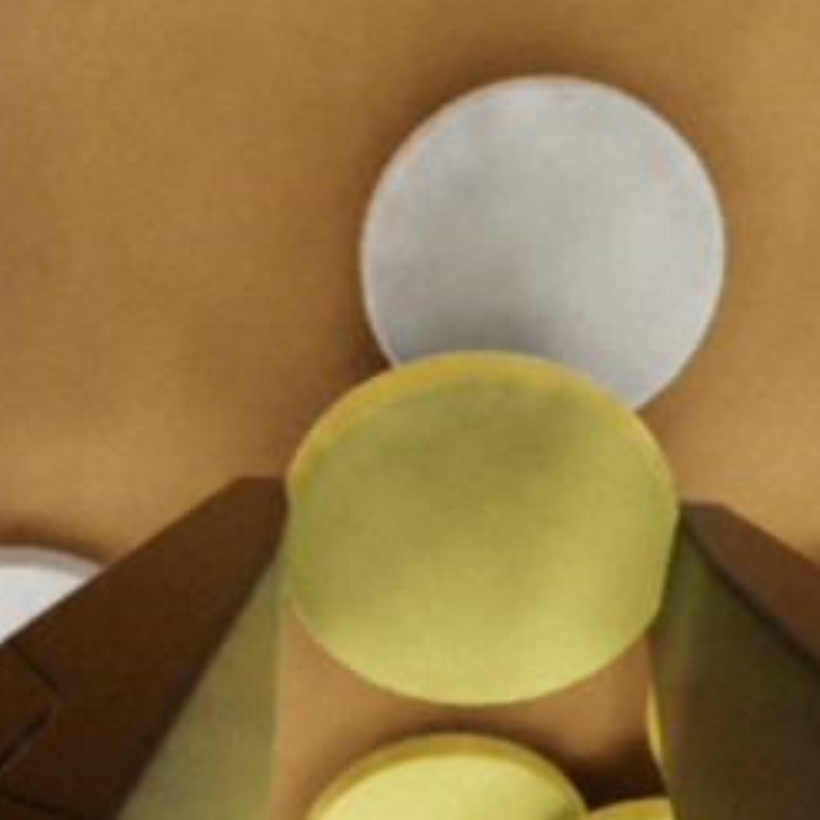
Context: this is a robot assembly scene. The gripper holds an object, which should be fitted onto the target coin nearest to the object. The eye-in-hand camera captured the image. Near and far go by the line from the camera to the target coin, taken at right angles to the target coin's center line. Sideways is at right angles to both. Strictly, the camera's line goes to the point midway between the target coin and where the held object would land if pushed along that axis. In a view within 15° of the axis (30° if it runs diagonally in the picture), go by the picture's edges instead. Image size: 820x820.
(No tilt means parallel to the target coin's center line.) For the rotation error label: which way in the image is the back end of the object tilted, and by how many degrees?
Left, 7°
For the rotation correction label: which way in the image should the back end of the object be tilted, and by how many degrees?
Right, 7°
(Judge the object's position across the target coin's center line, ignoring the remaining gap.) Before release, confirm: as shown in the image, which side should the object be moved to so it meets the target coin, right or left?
Right
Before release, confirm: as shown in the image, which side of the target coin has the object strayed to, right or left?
Left
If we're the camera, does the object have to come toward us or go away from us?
toward us
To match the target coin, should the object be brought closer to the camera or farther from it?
Closer
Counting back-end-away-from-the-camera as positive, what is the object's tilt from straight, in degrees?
7 degrees
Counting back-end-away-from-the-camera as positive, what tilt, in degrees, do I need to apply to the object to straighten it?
-7 degrees
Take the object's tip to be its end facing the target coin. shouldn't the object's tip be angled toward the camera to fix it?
no
